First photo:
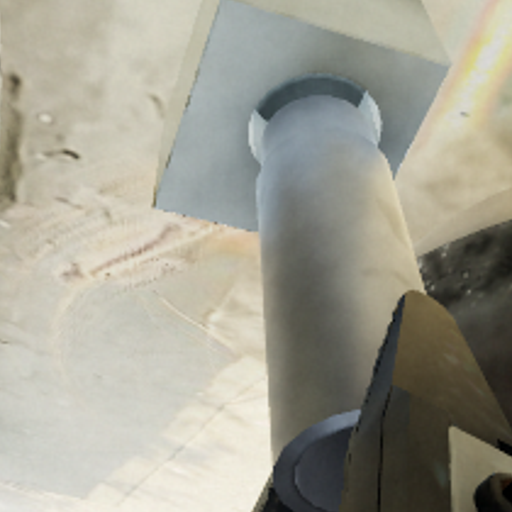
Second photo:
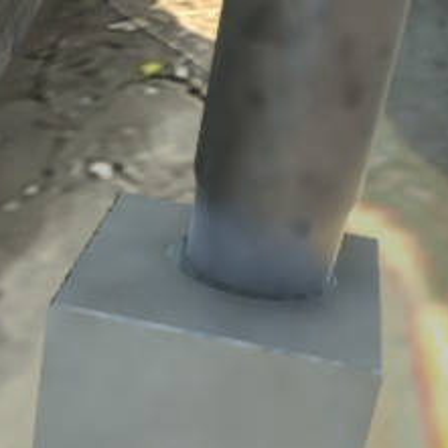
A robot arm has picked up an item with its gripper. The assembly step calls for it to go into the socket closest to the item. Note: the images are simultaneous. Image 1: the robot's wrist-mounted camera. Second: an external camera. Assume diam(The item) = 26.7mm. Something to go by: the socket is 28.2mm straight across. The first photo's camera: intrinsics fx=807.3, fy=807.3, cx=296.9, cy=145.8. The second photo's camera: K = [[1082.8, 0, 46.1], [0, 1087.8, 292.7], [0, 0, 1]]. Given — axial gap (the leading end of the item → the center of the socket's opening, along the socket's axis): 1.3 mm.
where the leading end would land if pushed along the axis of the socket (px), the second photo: (257, 268)
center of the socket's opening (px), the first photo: (315, 132)
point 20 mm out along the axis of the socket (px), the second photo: (274, 150)

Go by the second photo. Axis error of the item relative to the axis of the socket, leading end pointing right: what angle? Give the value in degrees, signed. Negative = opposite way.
-0.9

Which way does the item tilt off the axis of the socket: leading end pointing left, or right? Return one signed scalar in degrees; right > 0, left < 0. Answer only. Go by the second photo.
-0.9
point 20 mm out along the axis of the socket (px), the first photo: (324, 187)
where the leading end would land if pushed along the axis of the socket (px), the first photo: (316, 140)
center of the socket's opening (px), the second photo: (251, 263)
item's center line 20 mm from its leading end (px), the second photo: (282, 147)
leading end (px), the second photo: (258, 261)

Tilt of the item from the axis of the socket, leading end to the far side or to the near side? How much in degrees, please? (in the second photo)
far side, 1.1 deg
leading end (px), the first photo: (317, 143)
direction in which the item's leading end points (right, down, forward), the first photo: [-0.07, -0.56, 0.82]
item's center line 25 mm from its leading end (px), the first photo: (329, 218)

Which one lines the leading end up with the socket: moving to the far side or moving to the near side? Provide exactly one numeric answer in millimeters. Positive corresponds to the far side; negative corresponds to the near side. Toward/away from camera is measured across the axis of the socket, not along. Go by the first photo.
-2

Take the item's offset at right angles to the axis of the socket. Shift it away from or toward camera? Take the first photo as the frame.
Toward

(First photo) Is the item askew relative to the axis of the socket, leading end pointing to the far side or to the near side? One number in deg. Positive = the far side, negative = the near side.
-1.4
